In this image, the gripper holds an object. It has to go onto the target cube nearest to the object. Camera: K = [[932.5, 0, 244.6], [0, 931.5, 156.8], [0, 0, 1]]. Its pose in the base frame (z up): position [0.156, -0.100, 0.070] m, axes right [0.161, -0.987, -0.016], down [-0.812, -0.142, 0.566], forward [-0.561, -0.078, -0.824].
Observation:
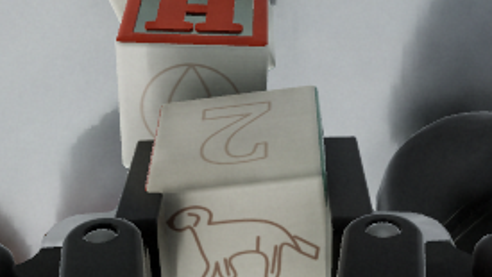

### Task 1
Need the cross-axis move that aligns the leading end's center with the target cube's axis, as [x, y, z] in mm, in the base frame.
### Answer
[6.2, 12.7, 0.0]

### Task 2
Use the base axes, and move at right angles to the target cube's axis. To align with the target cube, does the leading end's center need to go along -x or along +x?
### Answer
+x

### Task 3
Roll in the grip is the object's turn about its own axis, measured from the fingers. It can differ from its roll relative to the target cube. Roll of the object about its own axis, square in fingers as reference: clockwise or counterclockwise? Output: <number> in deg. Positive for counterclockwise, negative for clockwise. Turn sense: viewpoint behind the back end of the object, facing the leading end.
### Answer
7

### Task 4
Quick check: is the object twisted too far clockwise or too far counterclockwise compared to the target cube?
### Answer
counterclockwise

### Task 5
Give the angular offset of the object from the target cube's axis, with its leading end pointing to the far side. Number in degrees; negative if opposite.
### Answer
1

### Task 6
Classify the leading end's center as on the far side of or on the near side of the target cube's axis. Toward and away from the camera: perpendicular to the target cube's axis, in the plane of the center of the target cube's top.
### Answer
far side

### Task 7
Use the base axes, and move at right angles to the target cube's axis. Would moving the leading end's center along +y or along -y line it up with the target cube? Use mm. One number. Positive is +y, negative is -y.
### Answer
12.7

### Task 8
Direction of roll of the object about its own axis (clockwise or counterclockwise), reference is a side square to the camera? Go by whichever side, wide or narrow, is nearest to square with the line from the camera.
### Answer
counterclockwise

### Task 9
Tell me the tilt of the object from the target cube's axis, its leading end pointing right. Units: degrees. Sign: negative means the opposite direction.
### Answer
0

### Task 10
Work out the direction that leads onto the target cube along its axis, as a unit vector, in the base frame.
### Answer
[0.00, 0.00, -1.00]

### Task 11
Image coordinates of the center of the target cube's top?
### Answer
[192, 110]

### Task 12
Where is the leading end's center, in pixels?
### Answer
[249, 155]

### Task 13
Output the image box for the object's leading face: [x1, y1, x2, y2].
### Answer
[159, 81, 333, 221]

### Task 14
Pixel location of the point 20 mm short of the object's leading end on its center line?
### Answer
[247, 213]

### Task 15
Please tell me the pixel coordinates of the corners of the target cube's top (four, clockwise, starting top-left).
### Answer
[113, 39], [269, 44], [263, 175], [121, 171]

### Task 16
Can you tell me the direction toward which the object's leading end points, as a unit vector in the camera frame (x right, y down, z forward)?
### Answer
[0.02, -0.54, 0.84]

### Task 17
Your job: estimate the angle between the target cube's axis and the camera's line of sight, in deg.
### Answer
32

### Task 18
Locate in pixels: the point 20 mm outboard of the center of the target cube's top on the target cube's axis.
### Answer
[185, 167]

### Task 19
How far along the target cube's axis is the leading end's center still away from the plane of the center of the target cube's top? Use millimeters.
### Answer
3.8 mm

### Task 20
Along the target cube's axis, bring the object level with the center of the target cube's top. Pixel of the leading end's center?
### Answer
[249, 144]
